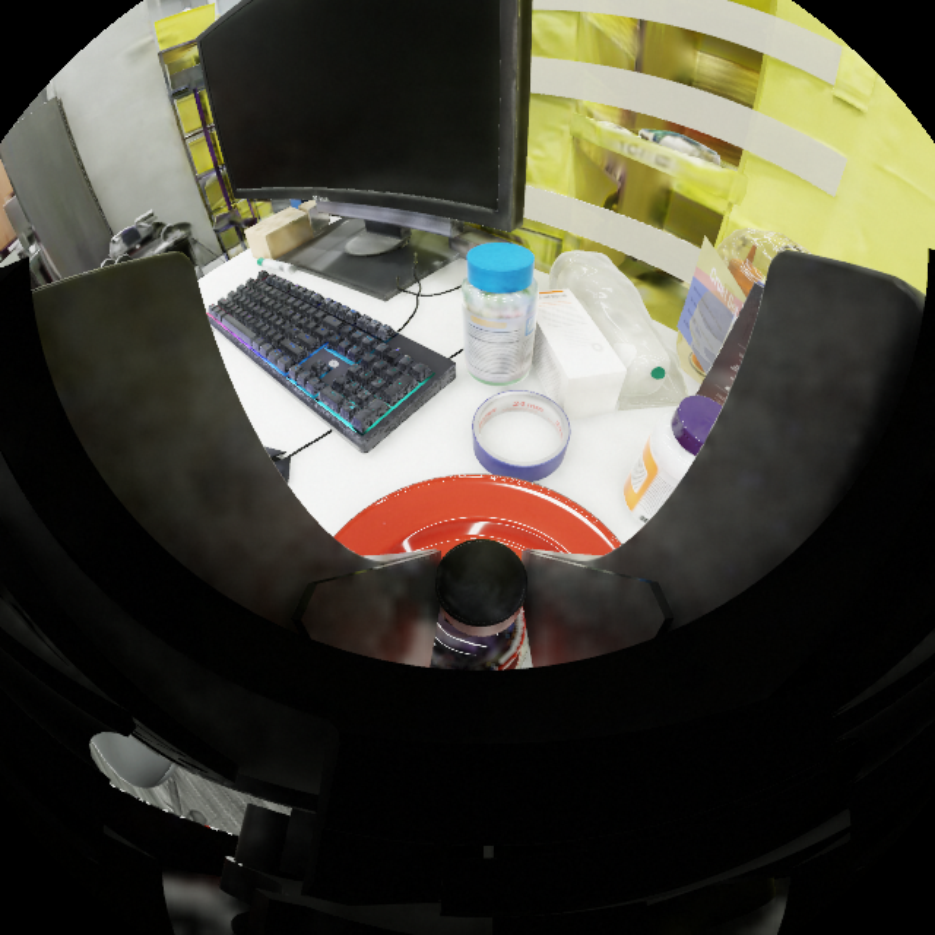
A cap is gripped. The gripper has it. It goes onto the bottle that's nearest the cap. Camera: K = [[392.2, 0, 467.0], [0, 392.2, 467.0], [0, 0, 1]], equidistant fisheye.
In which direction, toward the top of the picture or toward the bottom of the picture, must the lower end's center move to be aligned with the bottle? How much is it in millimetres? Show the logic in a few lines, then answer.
Lower end at x=481, y=596, bottle at x=460, y=606
Gap along the axis ≈ 26.0 mm
Pushed straight on, it lands at x=481, y=613
Its miss has a component of 7.0 px toward the bottom of the picture
Scale that way ≈ 2.47 px/mm
Offset = 7.0 / 2.47 = 2.8 mm
Answer: Up, 2.8 mm
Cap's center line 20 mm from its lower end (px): x=481, y=580
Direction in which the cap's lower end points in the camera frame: [0.03, 0.54, 0.84]
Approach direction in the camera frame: [0.03, 0.55, 0.83]
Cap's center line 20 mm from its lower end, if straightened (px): x=481, y=579
